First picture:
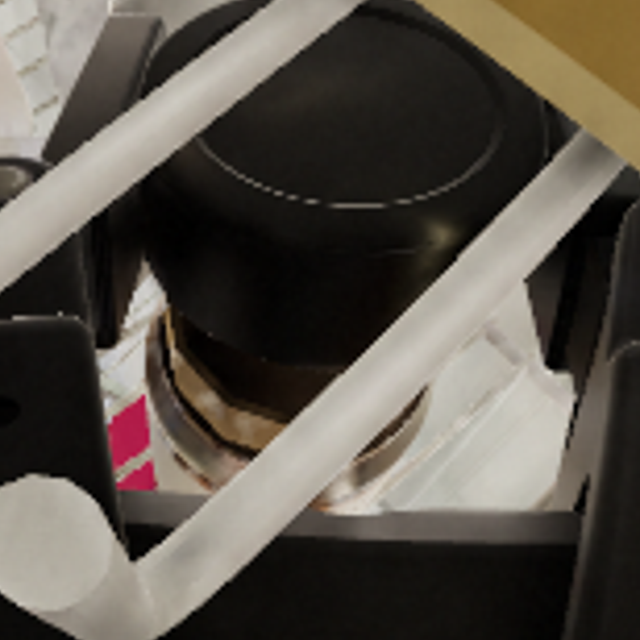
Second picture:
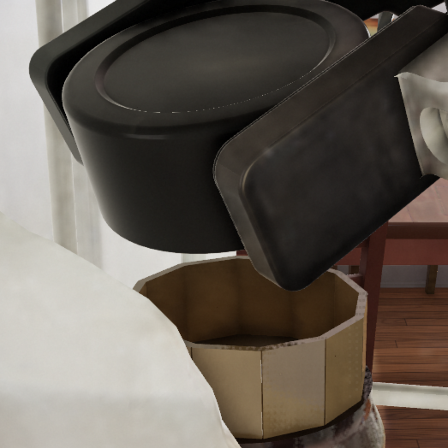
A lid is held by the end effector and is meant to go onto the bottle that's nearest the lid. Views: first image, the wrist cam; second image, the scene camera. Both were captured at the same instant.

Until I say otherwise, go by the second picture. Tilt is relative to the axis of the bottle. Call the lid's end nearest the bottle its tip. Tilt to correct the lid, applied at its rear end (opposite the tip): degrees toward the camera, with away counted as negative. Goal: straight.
-13°
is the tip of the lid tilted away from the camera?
yes
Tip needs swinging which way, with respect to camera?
Toward the camera.
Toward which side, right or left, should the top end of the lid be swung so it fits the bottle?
right
